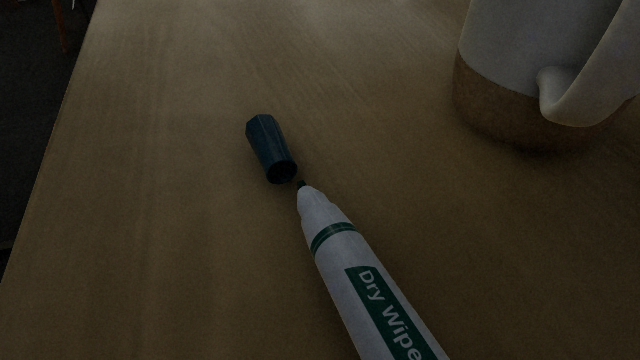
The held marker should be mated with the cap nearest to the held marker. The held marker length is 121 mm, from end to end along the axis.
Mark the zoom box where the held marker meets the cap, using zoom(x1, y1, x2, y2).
zoom(230, 130, 350, 250)
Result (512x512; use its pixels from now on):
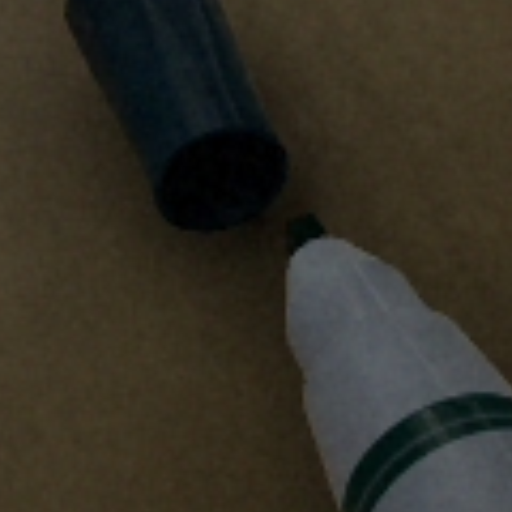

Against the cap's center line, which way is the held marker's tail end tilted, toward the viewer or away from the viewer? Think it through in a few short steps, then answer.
If it were straight, the held marker would be seen about 48° from end-on
It's seen about 39° from end-on
Its tail end leans 48 - 39 = 9° toward the viewer, so its leading end points away from the viewer
Answer: Toward

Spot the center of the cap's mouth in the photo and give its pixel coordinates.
(222,180)

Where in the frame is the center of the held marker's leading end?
(295,228)

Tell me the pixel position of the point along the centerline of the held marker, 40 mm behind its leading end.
(458,508)

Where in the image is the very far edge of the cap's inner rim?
(241,219)

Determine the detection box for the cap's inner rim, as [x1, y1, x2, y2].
[160, 131, 281, 227]

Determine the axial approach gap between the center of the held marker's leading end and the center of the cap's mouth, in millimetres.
10.4 mm

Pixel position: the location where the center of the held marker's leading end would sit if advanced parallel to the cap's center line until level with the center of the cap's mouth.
(262,161)
